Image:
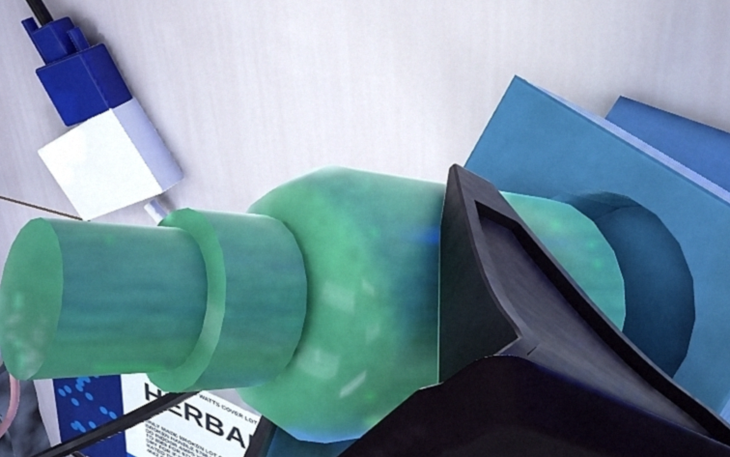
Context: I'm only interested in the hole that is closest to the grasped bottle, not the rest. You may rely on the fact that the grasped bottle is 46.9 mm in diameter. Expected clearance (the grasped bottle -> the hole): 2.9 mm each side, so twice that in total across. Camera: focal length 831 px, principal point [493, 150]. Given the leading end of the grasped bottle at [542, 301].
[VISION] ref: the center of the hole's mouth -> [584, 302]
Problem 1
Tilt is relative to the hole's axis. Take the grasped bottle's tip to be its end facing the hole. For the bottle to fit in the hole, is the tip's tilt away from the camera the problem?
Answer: No

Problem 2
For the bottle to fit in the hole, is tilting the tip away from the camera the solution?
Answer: Yes

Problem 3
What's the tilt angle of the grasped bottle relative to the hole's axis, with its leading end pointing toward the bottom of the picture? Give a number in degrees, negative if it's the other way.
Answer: -1

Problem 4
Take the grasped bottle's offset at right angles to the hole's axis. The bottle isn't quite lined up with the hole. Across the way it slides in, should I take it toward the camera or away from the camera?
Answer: toward

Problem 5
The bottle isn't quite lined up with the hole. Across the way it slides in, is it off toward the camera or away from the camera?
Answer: away

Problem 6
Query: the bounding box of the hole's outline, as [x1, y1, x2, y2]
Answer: [488, 189, 694, 420]

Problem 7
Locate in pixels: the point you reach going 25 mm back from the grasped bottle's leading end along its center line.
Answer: [469, 300]

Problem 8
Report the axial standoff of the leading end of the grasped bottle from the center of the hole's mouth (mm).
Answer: 6.1

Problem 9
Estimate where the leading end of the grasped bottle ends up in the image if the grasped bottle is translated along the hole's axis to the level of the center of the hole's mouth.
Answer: [554, 301]

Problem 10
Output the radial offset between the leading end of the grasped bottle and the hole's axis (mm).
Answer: 7.7
